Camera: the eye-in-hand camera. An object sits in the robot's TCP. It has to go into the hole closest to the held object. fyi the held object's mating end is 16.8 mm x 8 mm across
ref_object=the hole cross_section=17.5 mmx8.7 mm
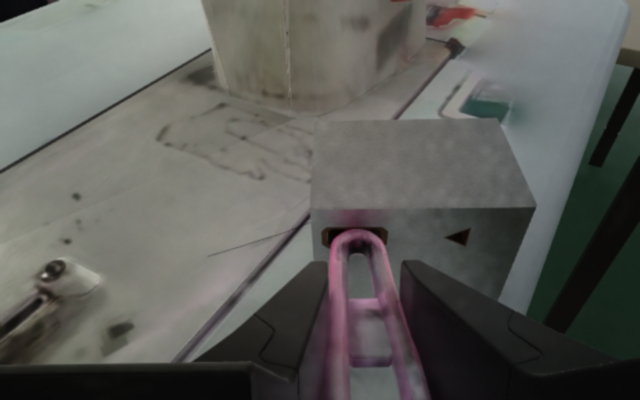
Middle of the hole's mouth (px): (354,238)
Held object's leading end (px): (355,237)
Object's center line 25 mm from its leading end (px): (361,282)
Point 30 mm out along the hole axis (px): (357,320)
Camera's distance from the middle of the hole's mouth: 14.7 cm
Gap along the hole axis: 1.3 mm
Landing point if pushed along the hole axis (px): (355,234)
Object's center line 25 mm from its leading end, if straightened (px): (358,305)

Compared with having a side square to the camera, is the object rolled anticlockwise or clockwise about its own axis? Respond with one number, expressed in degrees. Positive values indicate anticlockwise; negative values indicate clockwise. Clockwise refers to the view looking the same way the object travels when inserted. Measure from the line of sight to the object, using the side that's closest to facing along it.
-6.4

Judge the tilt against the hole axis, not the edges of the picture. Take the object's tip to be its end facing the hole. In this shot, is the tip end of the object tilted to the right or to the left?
It's tilted to the left.

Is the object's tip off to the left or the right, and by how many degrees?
The left, 2.2°

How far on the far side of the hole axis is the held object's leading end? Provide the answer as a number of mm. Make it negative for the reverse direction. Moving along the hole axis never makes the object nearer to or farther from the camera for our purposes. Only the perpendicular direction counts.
-1.8

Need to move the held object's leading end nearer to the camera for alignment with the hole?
No

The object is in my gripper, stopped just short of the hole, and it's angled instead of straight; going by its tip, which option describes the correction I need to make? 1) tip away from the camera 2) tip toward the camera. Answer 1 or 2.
2

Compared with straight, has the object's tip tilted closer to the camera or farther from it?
Farther from the camera.
